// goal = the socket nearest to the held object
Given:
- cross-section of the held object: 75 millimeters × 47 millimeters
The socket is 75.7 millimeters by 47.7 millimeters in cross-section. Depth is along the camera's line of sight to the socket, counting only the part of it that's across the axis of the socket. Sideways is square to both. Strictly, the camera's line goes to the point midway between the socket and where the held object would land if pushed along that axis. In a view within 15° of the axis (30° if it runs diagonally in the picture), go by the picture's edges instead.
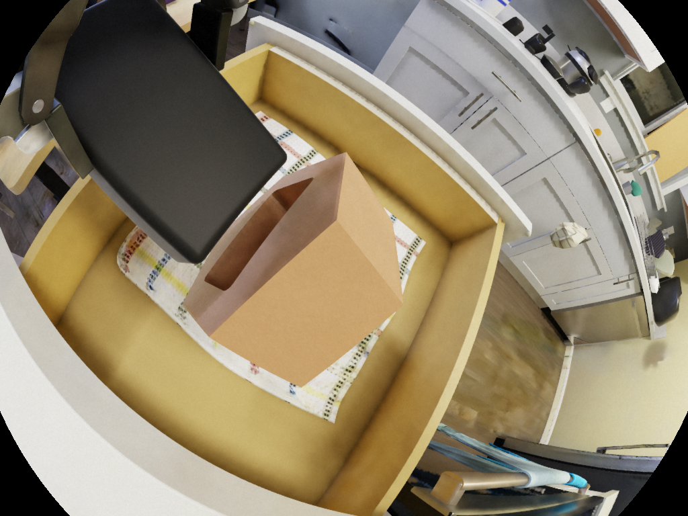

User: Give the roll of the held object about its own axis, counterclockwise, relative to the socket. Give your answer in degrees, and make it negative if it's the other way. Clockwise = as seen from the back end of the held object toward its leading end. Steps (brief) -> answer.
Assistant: Across its leading end, its midline runs from (190, 265) to (269, 169)
Matched to the socket, that would run from (189, 265) to (271, 168)
So it's rolled about 3° counterclockwise
So: 3

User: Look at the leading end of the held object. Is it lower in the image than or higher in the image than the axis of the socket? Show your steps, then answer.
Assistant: Leading end at (232, 211), socket at (254, 229)
Gap along the axis ≈ 15.9 mm
Pushed straight in, it lands at (251, 231)
Its miss has a component of 3.1 px toward the bottom of the picture
Scale that way ≈ 1.81 px/mm
Offset = 3.1 / 1.81 = 1.7 mm
So: lower

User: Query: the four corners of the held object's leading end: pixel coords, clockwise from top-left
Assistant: (253, 178), (291, 158), (201, 266), (182, 264)

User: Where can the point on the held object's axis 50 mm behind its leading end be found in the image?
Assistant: (169, 145)

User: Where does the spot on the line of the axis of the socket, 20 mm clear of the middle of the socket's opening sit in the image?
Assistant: (229, 204)

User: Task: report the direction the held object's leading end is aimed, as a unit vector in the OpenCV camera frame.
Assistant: [0.54, 0.62, 0.57]

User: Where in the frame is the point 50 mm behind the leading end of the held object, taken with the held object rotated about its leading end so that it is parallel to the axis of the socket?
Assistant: (169, 145)
